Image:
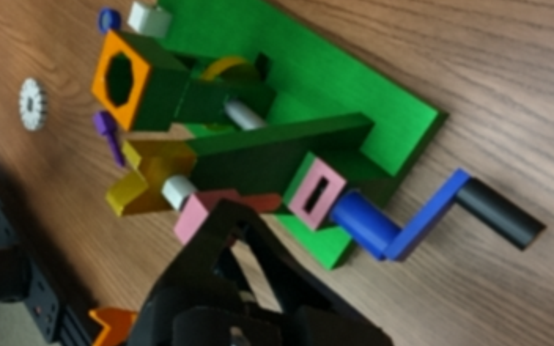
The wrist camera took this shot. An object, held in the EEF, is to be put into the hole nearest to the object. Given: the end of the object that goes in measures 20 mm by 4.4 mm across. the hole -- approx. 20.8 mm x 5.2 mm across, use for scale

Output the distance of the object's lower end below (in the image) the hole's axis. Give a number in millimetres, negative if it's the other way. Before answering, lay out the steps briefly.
Leading end at (271, 212), hole at (315, 195)
Gap along the axis ≈ 37.4 mm
Pushed straight in, it lands at (321, 205)
Its miss has a component of 11.1 px toward the bottom of the picture
Scale that way ≈ 2.02 px/mm
Offset = 11.1 / 2.02 = 5.5 mm
Final answer: +5.5

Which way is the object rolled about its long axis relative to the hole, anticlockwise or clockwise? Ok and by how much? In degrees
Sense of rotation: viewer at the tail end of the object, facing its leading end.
3° clockwise

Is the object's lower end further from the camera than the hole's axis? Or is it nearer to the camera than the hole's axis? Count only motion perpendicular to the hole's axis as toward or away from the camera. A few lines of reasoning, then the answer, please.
Leading end at (271, 212), hole at (315, 195)
Gap along the axis ≈ 37.4 mm
Pushed straight in, it lands at (321, 205)
Its miss has a component of 4.8 px nearer to the camera
Scale that way ≈ 1.67 px/mm
Offset = 4.8 / 1.67 = 2.9 mm
Final answer: nearer

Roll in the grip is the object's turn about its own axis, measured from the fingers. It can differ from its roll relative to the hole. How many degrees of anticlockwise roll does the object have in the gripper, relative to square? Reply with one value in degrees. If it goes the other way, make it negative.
+2

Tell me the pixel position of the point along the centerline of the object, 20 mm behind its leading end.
(239, 217)

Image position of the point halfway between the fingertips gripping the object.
(222, 224)

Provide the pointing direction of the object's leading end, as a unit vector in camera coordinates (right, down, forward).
[0.73, -0.07, 0.68]

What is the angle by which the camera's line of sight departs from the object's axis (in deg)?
42

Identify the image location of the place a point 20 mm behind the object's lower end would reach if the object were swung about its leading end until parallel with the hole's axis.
(240, 217)

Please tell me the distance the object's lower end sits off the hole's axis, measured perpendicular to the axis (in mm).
6.2
